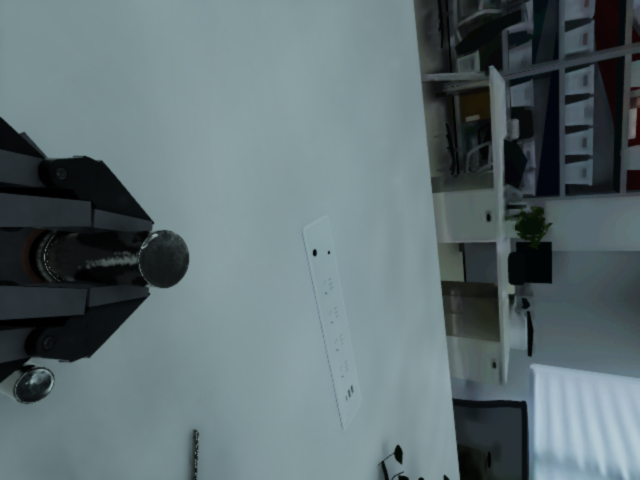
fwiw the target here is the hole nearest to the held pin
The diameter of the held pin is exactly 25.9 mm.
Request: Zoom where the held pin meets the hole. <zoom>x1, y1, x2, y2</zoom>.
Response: <zoom>0, 90, 260, 350</zoom>
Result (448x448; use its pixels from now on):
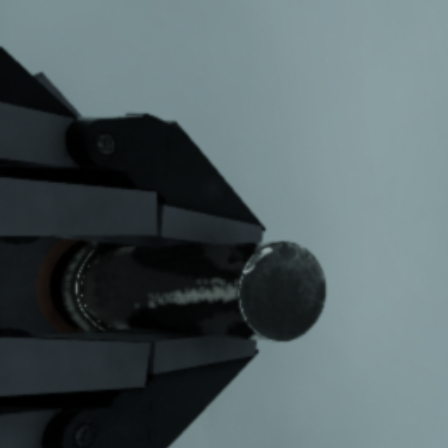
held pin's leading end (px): [120, 286]
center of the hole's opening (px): [113, 285]
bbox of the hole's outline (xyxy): [49, 233, 168, 337]
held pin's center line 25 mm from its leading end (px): [175, 288]
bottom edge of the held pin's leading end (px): [117, 338]
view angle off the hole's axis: 23°
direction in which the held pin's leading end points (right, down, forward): [-0.86, 0.01, 0.51]
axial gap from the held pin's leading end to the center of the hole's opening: 0.9 cm
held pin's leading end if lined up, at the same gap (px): [130, 285]
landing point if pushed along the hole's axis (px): [103, 286]
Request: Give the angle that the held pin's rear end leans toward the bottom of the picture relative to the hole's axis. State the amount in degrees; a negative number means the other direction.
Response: 0
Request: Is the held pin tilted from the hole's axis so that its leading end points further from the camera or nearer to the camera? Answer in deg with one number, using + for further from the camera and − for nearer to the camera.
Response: -1
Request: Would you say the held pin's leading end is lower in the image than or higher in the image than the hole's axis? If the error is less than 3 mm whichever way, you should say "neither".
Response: neither
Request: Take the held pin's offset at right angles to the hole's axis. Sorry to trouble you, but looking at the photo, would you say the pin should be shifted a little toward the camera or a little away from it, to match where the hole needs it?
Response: away
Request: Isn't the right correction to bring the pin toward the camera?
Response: No
